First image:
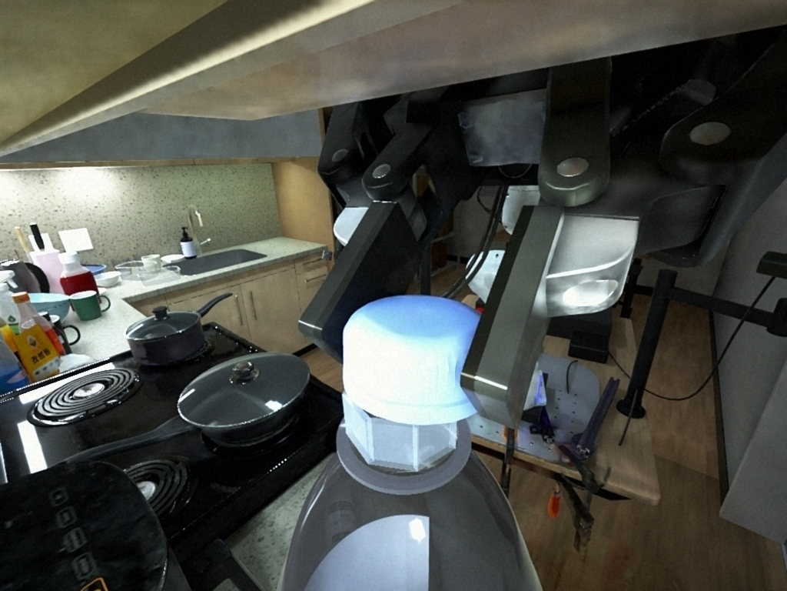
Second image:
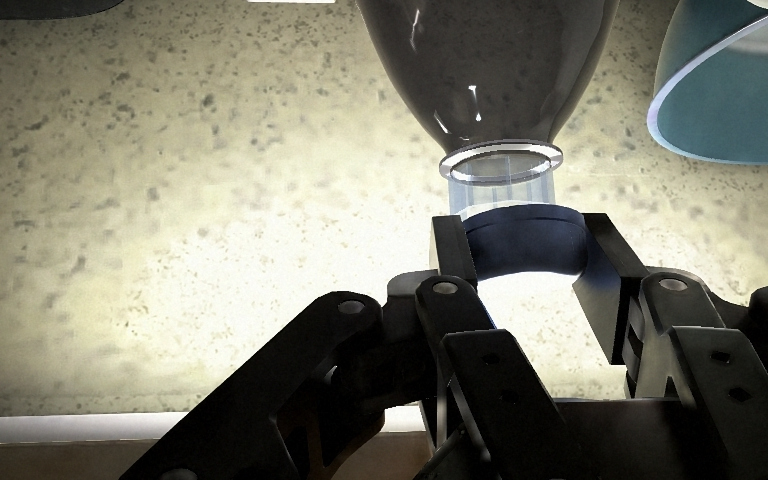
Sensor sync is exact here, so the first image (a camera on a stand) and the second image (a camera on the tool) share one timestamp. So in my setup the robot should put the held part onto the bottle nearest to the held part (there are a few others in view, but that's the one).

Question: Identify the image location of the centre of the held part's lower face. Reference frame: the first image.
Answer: (417, 377)
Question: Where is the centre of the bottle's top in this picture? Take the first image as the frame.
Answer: (402, 385)
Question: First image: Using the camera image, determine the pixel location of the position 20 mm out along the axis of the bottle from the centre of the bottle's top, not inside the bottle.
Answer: (399, 304)
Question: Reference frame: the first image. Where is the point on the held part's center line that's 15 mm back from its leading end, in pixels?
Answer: (420, 313)
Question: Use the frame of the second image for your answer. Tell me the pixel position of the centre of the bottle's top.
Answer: (503, 215)
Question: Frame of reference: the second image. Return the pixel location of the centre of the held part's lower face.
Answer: (518, 225)
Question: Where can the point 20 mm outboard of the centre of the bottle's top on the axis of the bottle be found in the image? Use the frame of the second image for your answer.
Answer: (508, 292)
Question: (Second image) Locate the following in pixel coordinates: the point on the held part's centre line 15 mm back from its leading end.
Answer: (524, 283)
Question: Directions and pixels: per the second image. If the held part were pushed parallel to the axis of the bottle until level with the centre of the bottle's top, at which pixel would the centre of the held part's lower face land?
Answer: (517, 214)
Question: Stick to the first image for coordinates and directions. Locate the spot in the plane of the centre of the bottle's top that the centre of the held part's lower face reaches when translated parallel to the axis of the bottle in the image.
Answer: (417, 388)
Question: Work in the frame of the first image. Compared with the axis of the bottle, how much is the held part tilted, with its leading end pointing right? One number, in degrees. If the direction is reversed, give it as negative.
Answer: -3
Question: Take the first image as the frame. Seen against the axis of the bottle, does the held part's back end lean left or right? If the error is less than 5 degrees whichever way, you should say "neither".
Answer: neither
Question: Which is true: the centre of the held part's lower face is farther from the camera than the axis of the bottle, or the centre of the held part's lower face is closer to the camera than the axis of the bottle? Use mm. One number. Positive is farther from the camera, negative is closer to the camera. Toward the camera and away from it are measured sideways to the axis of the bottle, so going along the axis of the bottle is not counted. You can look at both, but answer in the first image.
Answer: -1.2
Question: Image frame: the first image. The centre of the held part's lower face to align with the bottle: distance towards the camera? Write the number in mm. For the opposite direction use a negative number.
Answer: -1.2
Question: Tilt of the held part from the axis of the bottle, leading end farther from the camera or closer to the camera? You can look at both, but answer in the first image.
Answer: Closer
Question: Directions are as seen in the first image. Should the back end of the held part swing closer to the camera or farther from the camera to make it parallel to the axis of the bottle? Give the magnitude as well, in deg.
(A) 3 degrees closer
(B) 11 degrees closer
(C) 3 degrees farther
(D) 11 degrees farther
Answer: A
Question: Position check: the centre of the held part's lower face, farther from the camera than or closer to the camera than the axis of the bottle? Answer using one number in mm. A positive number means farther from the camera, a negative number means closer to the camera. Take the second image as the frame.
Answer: -0.2
